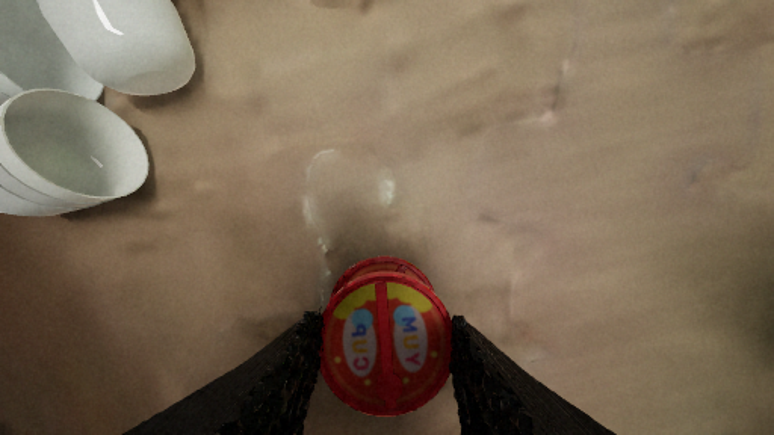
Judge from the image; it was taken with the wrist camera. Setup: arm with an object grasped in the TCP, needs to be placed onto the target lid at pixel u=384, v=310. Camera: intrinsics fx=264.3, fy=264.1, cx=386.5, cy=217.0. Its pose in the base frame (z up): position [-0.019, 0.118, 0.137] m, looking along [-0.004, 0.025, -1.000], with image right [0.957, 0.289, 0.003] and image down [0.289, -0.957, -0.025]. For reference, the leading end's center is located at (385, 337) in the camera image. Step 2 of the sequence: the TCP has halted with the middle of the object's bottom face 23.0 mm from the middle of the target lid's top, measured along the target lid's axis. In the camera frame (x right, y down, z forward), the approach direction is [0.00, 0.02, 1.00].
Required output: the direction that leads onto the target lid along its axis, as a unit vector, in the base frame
[0.00, 0.00, -1.00]
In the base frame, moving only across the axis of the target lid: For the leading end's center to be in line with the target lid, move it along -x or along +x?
-x
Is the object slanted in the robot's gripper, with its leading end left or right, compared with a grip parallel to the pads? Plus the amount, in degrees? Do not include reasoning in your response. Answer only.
0.1° left
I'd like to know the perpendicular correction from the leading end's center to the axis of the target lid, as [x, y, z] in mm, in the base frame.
[-1.3, 2.2, 0.0]
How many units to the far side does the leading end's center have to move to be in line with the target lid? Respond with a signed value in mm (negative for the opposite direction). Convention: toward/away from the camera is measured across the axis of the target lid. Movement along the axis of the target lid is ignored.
-3
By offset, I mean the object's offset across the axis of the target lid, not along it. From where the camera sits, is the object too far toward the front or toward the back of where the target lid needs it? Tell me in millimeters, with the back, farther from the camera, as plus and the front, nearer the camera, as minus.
+3 mm
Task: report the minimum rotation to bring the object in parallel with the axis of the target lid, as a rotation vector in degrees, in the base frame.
[1, 1, 0]
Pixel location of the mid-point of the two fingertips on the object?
(386, 328)
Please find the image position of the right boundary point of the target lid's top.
(438, 311)
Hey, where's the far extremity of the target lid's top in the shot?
(383, 366)
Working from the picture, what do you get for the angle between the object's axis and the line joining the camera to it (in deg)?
22.3
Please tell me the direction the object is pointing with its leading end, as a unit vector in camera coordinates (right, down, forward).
[0.00, 0.04, 1.00]
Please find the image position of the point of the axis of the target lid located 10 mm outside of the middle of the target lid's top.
(384, 318)
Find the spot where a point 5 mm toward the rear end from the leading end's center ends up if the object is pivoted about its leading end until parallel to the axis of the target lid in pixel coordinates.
(385, 343)
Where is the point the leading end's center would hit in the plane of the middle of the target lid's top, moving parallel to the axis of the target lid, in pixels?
(385, 316)
